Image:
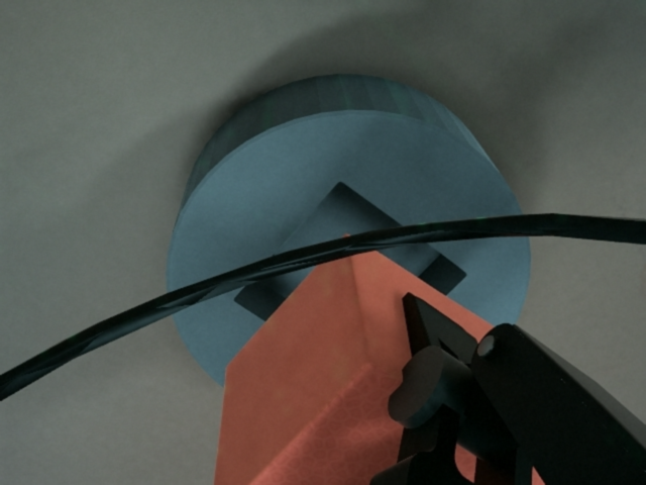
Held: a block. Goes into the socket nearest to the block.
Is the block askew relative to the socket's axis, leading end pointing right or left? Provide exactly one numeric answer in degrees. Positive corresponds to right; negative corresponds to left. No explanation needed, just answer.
0
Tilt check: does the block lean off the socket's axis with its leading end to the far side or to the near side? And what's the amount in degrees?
1° to the near side
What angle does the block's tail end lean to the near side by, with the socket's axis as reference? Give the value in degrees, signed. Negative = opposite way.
-1
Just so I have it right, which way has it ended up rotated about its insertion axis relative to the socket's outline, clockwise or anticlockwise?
Anticlockwise
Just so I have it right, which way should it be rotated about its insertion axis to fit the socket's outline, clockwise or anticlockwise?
Clockwise
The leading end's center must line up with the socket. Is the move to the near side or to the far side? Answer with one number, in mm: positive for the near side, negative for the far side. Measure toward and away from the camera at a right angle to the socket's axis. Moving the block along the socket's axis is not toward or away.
-4.1
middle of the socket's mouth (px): [350, 287]
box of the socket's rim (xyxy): [232, 177, 468, 380]
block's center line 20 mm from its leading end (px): [368, 390]
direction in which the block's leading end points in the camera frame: [-0.06, -0.49, 0.87]
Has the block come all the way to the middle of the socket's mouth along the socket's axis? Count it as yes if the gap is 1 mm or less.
no
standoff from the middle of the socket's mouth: 42.5 mm
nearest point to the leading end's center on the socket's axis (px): [362, 358]
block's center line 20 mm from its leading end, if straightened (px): [368, 389]
